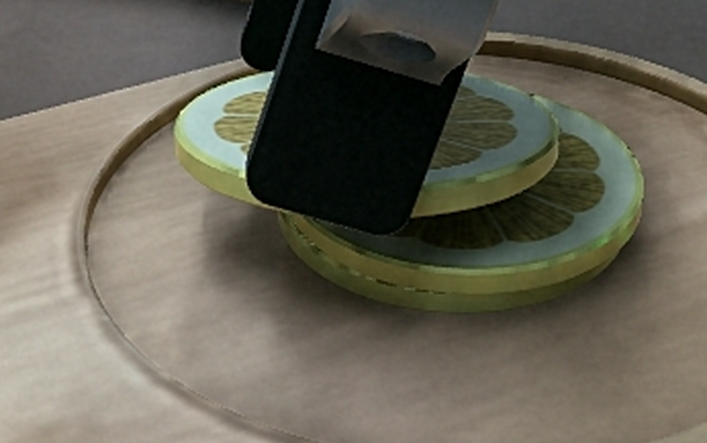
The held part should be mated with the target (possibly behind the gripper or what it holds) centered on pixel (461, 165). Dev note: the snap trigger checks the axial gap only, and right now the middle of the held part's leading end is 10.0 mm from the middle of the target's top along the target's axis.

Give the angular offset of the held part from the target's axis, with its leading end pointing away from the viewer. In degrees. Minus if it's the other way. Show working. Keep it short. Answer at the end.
If it were straight, the held part would be seen about 60° from end-on
It's seen about 70° from end-on
Its back end leans 70 - 60 = 10° away from the viewer, so its leading end points toward the viewer
Answer: -10
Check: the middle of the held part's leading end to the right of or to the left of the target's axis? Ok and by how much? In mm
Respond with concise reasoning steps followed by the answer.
Leading end at (365, 143), target at (461, 165)
Gap along the axis ≈ 10.0 mm
Pushed straight on, it lands at (366, 198)
Its miss has a component of 94.8 px to the left
Scale that way ≈ 6.27 px/mm
Offset = 94.8 / 6.27 = 15.1 mm
Answer: Left, 15.1 mm
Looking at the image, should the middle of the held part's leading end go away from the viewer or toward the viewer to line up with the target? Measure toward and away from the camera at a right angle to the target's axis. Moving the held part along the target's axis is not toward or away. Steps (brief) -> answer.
Leading end at (365, 143), target at (461, 165)
Gap along the axis ≈ 10.0 mm
Pushed straight on, it lands at (366, 198)
Its miss has a component of 35.3 px toward the viewer
Scale that way ≈ 3.33 px/mm
Offset = 35.3 / 3.33 = 10.6 mm
Answer: Away
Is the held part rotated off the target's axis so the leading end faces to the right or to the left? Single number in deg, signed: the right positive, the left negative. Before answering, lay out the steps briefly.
Leading end at (365, 143)
10 mm back along its center line: (365, 81)
If it were straight, that would be at (364, 85)
The difference has a component of 0.4 px to the right
At about 6.64 px/mm, that's 0.4 / 6.64 = 0.1 mm
Its back end leans asin(0.1 / 10) = 1° that way, so its leading end points to the left
Answer: -1
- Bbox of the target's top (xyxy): [282, 84, 644, 270]
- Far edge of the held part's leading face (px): (372, 86)
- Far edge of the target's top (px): (456, 82)
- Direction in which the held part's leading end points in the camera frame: [0.01, 0.97, 0.26]
